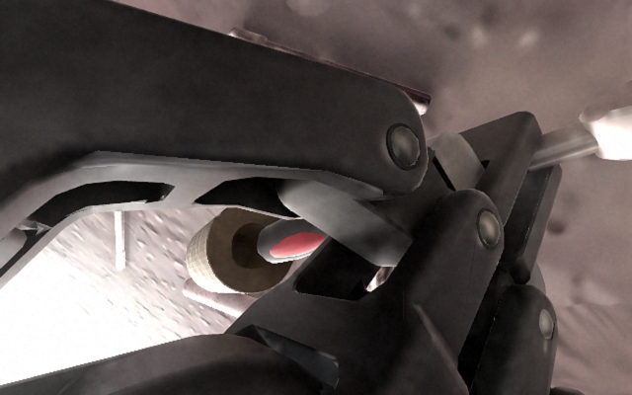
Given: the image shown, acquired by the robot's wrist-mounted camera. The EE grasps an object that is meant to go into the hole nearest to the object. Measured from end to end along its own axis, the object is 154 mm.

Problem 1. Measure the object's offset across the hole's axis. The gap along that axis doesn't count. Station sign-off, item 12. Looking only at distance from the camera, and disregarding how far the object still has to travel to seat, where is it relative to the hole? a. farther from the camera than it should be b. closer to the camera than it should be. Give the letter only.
a
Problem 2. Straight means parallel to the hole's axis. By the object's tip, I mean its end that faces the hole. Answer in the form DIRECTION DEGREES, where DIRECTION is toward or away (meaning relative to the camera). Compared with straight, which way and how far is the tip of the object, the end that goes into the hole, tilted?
toward 13
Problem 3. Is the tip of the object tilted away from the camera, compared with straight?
No
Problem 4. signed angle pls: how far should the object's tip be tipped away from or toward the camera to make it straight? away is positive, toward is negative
+13°
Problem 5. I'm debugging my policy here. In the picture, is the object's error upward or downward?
Downward
